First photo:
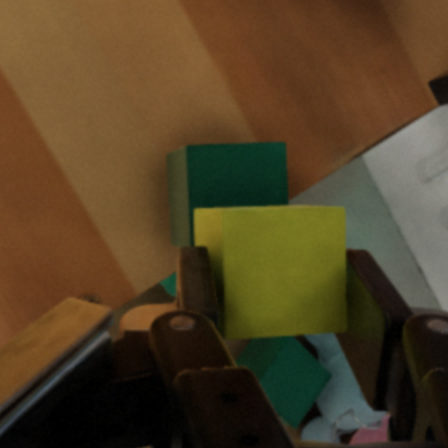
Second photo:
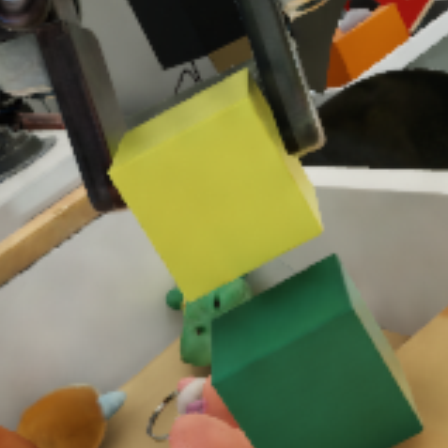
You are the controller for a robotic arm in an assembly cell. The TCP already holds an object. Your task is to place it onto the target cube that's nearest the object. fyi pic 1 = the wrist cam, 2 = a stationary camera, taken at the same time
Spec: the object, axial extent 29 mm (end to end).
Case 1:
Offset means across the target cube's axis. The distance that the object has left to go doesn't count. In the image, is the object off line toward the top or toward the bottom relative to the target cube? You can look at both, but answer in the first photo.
Toward the bottom
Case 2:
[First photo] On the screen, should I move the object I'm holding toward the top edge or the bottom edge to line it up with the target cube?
top
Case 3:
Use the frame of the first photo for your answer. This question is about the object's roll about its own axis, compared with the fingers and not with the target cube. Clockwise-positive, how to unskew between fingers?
+2°
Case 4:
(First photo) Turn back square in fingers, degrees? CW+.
+2°
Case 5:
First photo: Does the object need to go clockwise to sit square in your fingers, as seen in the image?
Yes
